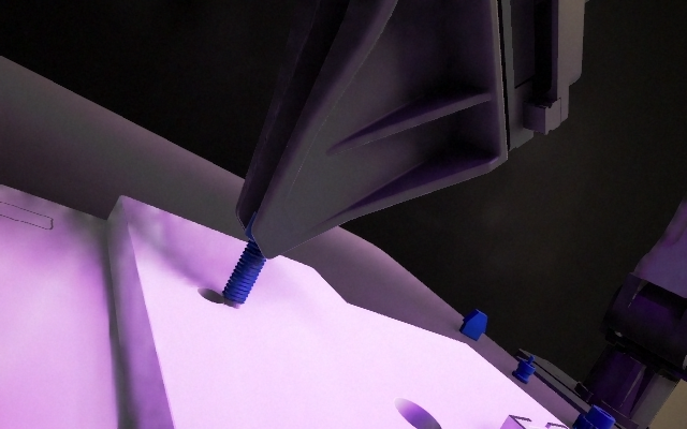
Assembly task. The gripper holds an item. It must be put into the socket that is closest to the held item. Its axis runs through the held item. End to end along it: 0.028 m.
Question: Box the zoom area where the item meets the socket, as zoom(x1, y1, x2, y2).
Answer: zoom(150, 240, 280, 370)
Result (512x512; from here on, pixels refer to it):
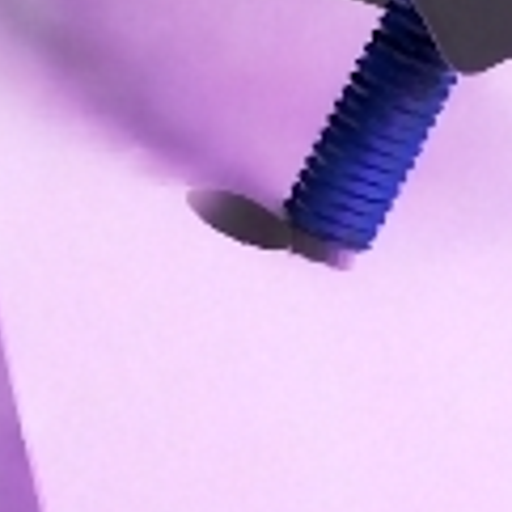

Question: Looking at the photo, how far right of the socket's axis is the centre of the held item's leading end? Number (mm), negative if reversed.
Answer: 6.3

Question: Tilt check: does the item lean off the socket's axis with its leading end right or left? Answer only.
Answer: right

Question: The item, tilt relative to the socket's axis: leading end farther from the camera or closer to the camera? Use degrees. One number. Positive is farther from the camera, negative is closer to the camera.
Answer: -2.4
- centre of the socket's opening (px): (240, 216)
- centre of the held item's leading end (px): (326, 227)
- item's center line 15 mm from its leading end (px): (411, 61)
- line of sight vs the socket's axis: 69.0°
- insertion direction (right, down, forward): [-0.49, 0.87, 0.07]
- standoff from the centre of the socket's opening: 1.9 mm
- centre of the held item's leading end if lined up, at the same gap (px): (252, 195)
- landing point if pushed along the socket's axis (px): (314, 248)
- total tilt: 3.0°
